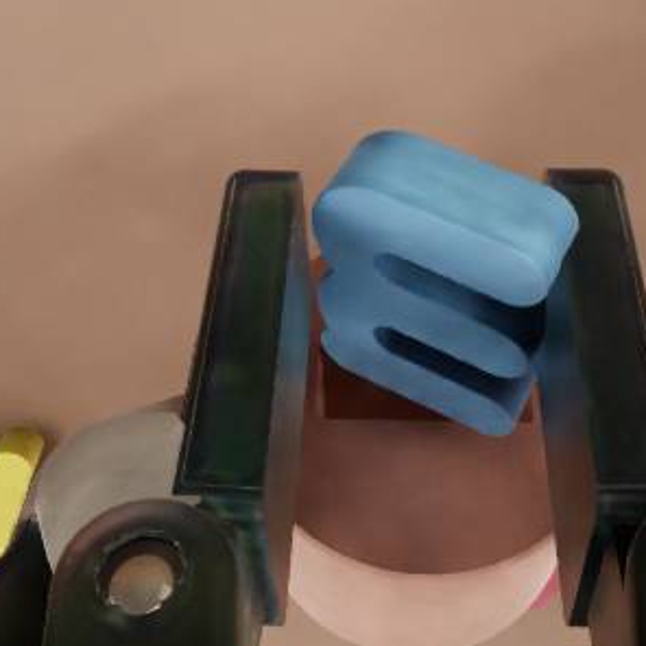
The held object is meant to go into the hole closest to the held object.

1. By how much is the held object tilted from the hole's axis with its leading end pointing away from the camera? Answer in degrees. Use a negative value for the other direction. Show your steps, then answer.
If it were straight, the held object would be seen about 27° from end-on
It's seen about 28° from end-on
Its back end leans 28 - 27 = 1° further from the camera, so its leading end points nearer to the camera
Answer: -1
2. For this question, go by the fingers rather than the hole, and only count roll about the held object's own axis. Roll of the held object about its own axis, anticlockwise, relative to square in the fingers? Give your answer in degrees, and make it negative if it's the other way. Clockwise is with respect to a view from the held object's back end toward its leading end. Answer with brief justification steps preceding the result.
Across its leading end, its midline runs from (345,335) to (509,413)
Square in the fingers, that would run from (333,372) to (516,374)
So it's rolled about 27° clockwise
Answer: -27
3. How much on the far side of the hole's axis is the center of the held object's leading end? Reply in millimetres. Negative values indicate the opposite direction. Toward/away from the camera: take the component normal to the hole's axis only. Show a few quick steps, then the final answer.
Leading end at (425,373), hole at (423,383)
Gap along the axis ≈ 3.8 mm
Pushed straight in, it lands at (423,387)
Its miss has a component of 4.6 px nearer to the camera
Scale that way ≈ 7.51 px/mm
Offset = 4.6 / 7.51 = 0.6 mm
Answer: -0.6
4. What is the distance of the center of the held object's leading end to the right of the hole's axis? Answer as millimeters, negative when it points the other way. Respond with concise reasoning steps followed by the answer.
Leading end at (425,373), hole at (423,383)
Gap along the axis ≈ 3.8 mm
Pushed straight in, it lands at (423,387)
Its miss has a component of 0.6 px to the right
Scale that way ≈ 8.26 px/mm
Offset = 0.6 / 8.26 = 0.1 mm
Answer: +0.1
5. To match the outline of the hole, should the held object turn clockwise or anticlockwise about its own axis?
Anticlockwise
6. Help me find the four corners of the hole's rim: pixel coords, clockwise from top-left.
(318,345), (527,349), (533,422), (314,418)
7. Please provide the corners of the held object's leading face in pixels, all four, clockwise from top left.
(361,309), (523,385), (495,443), (328,361)
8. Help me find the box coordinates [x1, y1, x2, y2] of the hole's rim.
[314, 345, 533, 422]
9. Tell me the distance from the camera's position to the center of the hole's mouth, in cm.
12.4 cm
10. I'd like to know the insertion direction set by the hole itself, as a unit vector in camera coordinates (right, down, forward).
[-0.01, 0.61, 0.80]
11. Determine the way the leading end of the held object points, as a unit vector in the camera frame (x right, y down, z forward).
[-0.01, 0.61, 0.79]
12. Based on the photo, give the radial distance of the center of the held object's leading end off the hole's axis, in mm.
0.6 mm
